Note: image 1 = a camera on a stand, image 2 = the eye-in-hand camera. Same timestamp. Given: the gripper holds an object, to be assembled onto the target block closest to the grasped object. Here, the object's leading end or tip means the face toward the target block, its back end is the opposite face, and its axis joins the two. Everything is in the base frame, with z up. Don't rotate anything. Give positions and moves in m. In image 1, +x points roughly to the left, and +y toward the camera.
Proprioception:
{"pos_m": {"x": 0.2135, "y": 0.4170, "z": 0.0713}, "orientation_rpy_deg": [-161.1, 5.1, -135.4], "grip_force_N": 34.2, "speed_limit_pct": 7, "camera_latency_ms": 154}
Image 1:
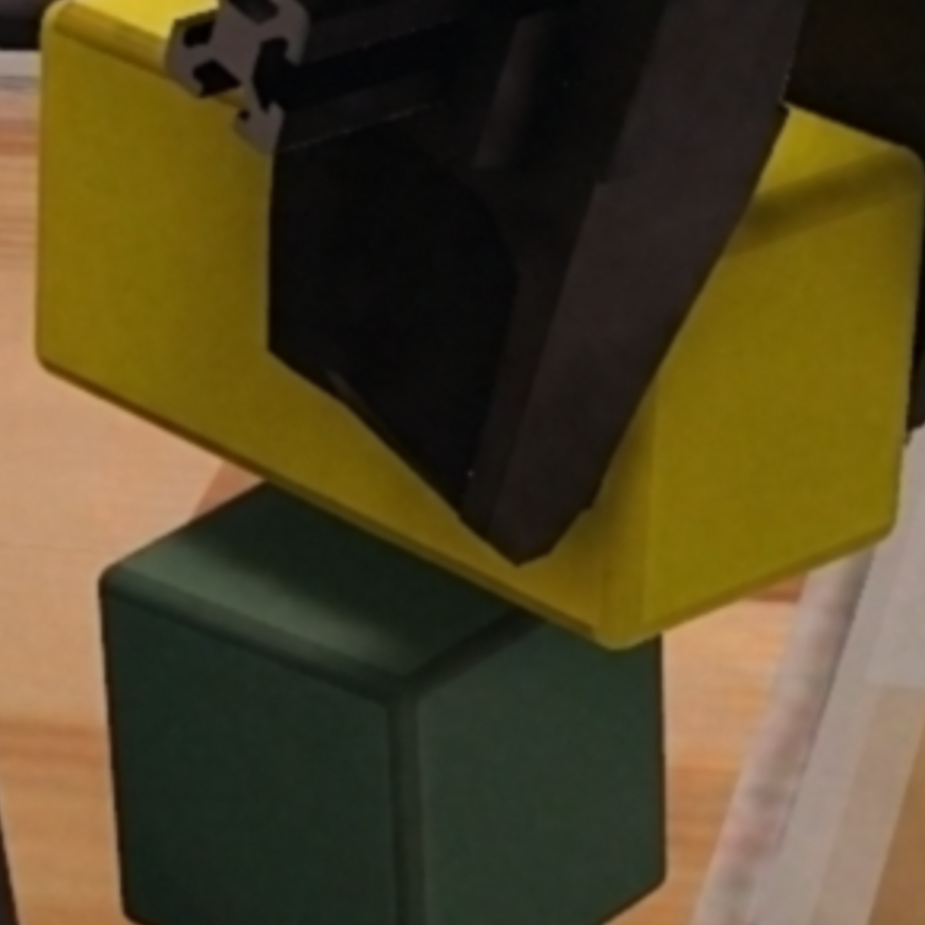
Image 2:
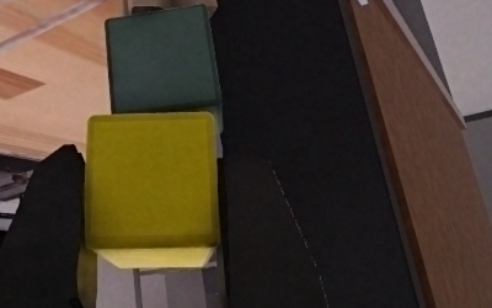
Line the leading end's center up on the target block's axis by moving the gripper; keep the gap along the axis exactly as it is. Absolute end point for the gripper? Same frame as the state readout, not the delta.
{"x": 0.2189, "y": 0.4189, "z": 0.0713}
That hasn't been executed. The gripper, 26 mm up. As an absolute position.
{"x": 0.2135, "y": 0.4170, "z": 0.0973}
